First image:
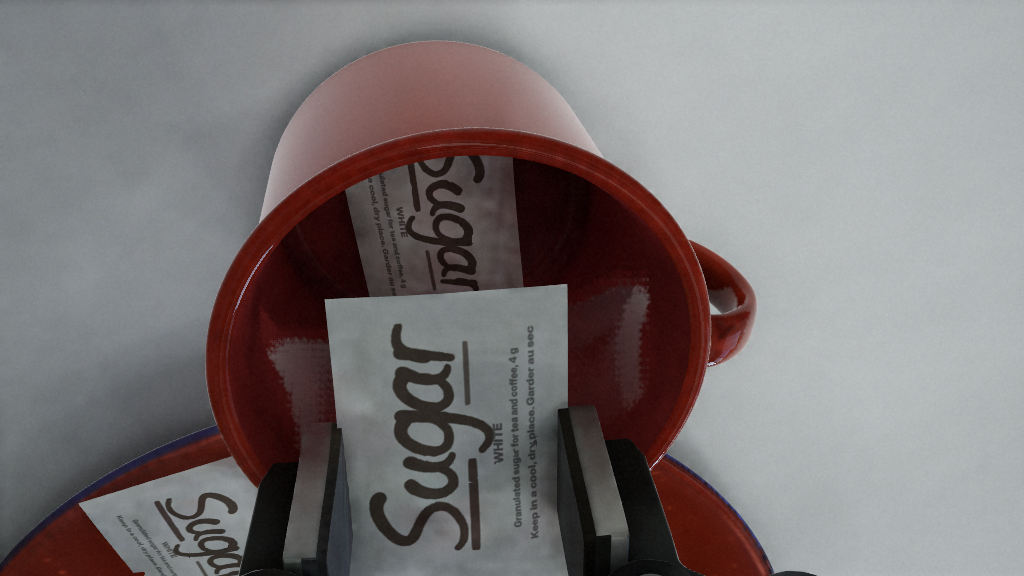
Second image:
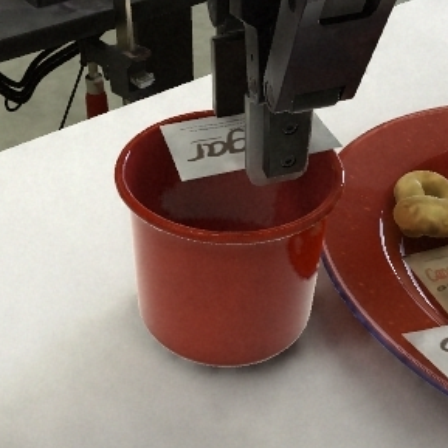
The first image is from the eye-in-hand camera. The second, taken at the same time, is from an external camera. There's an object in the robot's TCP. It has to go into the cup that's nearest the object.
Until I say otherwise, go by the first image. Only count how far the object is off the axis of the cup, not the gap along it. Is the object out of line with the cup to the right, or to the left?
left
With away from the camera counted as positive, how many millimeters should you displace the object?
-3.2 mm
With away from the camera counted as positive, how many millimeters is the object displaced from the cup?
3.2 mm
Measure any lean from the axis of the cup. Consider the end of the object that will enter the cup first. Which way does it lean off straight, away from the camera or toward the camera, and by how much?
Away from the camera, 4°
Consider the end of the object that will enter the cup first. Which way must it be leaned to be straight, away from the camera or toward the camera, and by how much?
Toward the camera, 4°
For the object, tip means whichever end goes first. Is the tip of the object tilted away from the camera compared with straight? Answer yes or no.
yes
